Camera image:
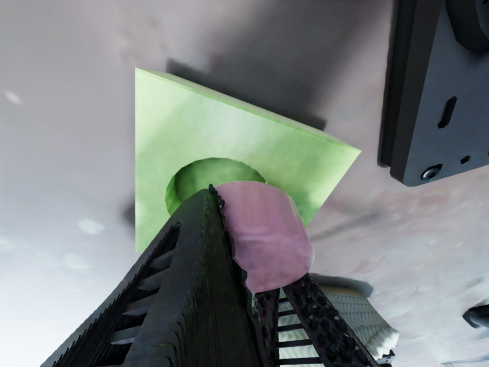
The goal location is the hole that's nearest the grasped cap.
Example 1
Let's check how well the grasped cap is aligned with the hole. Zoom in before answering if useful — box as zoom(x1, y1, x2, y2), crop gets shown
zoom(100, 70, 360, 330)
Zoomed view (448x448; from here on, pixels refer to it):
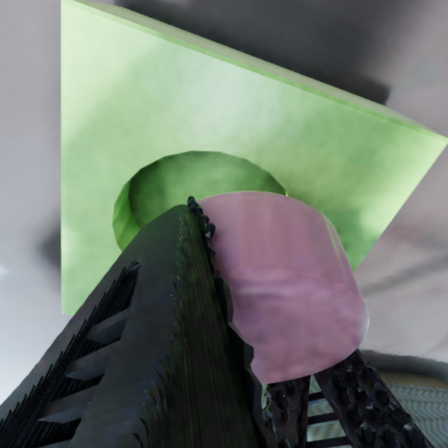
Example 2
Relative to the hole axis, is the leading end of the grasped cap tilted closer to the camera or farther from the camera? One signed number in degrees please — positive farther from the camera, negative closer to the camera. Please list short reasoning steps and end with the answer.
Leading end at (244, 256)
20 mm back along its center line: (248, 326)
If it were straight, that would be at (249, 318)
The difference has a component of 8.8 px farther from the camera
At about 2.65 px/mm, that's 8.8 / 2.65 = 3.3 mm
Its back end leans asin(3.3 / 20) = 9° that way, so its leading end points closer to the camera
Answer: -9
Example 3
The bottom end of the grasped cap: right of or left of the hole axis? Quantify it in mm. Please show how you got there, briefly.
Leading end at (244, 256), hole at (207, 234)
Gap along the axis ≈ 7.7 mm
Pushed straight in, it lands at (243, 239)
Its miss has a component of 36.3 px right
Scale that way ≈ 3.23 px/mm
Offset = 36.3 / 3.23 = 11.2 mm
Answer: 11.2 mm right
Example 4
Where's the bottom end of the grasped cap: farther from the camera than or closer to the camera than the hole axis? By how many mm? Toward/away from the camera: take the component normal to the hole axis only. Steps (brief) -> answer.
Leading end at (244, 256), hole at (207, 234)
Gap along the axis ≈ 7.7 mm
Pushed straight in, it lands at (243, 239)
Its miss has a component of 5.1 px farther from the camera
Scale that way ≈ 2.5 px/mm
Offset = 5.1 / 2.5 = 2.0 mm
Answer: 2.0 mm farther
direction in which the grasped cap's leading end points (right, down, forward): [-0.05, -0.66, 0.75]
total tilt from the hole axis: 10 degrees
